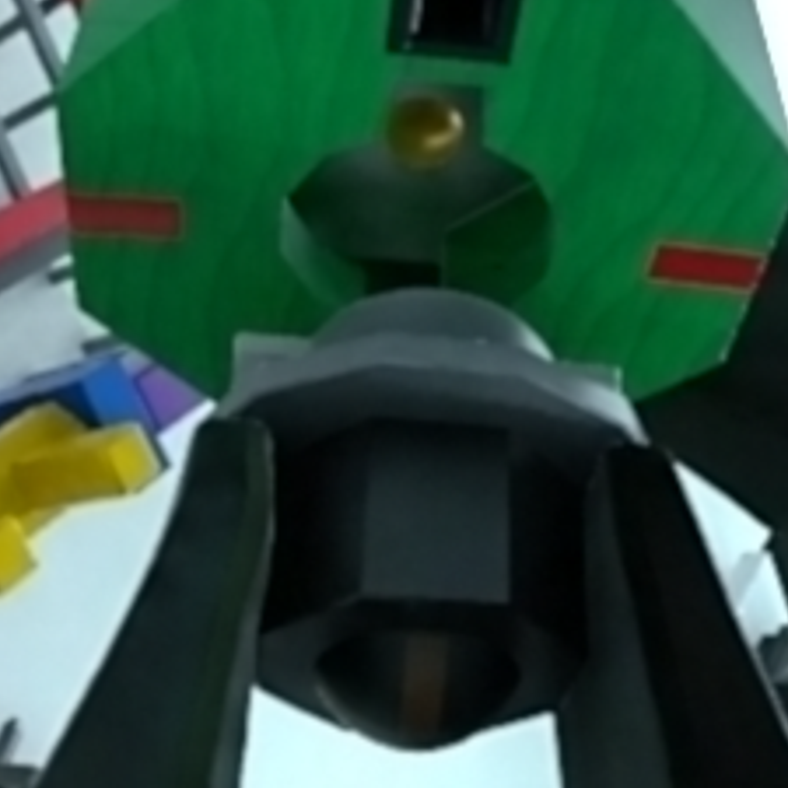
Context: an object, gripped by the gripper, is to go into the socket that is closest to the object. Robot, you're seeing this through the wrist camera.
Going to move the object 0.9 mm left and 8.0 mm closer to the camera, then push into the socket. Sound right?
No. Swing the object's tail end 2 degrees closer to the camera, pivoting on its leading end. Then make that move, and slide it straight in.
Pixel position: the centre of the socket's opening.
(420,236)
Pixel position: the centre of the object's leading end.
(426,362)
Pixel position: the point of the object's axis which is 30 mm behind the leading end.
(417,654)
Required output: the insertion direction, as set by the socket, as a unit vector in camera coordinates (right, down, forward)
[0.00, -0.84, 0.54]
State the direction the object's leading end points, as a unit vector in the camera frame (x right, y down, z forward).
[0.01, -0.86, 0.50]
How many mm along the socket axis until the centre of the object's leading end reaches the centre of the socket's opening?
8.6 mm
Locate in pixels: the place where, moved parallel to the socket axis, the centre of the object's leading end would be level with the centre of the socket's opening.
(427,294)
